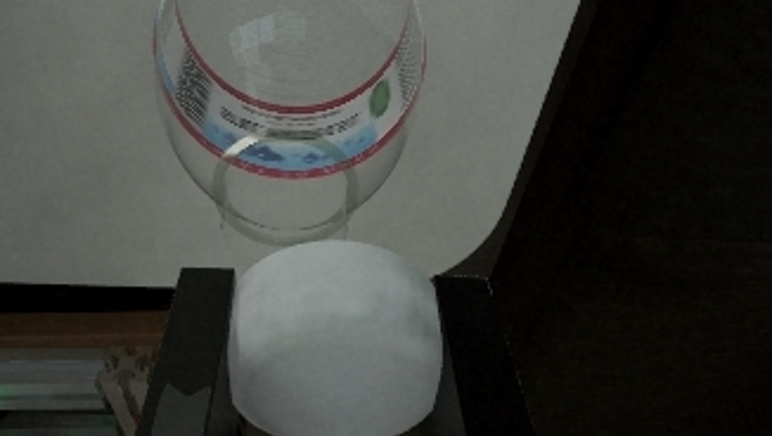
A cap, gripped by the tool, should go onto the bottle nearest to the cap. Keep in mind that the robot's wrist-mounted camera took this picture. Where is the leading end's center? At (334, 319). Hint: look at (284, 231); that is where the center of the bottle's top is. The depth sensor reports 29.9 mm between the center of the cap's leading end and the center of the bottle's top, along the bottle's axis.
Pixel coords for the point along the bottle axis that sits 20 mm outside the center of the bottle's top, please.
(280, 317)

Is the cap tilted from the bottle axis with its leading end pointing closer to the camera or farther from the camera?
Farther

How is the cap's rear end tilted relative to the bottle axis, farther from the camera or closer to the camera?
Closer

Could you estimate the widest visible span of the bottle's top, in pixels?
125 px

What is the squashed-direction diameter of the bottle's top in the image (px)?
93 px

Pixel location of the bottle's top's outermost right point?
(347, 232)

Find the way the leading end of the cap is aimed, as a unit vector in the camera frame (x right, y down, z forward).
[0.01, -0.72, 0.69]

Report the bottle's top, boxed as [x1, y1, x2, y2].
[221, 180, 346, 274]

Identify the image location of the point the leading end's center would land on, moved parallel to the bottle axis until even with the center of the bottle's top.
(329, 180)

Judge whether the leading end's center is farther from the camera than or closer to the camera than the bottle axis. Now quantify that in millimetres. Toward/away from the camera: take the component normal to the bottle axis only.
Closer, 11.4 mm

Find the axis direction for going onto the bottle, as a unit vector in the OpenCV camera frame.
[-0.02, -0.76, 0.65]

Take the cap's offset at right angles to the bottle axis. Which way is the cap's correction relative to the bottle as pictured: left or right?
Left

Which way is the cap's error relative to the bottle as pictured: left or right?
Right
